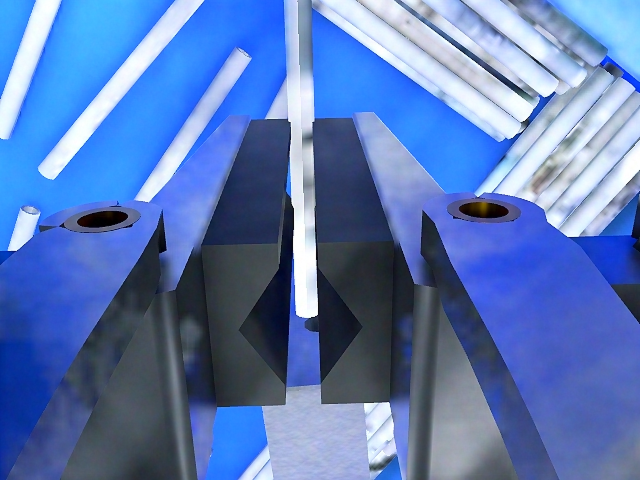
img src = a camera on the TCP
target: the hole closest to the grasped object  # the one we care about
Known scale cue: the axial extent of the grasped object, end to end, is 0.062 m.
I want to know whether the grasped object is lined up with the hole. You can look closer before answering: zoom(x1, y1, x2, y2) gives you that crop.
zoom(170, 150, 400, 380)
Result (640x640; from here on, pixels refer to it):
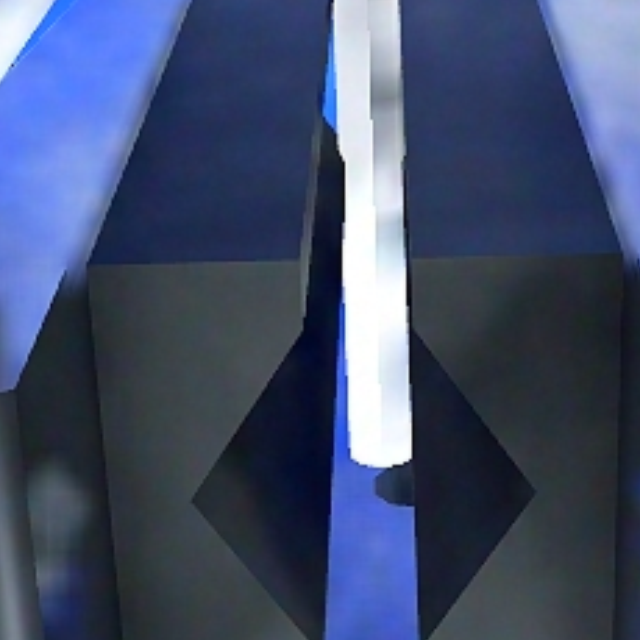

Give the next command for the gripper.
Swing the grasped object's rear end 4° to the left, pivoting on its leading end. Move the grasped object 2.6 mm to the right. Then push it straight in.

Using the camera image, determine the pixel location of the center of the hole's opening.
(420, 481)

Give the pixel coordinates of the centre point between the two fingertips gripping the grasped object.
(370, 58)

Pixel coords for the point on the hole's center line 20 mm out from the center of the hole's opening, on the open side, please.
(394, 239)

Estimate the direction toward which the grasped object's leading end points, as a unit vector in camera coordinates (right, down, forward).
[0.02, 0.93, 0.37]

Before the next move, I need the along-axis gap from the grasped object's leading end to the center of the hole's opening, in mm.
3.2 mm

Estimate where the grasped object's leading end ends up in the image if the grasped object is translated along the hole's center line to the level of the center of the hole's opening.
(387, 487)

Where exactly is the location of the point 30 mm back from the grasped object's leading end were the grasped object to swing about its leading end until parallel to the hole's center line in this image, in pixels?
(337, 68)
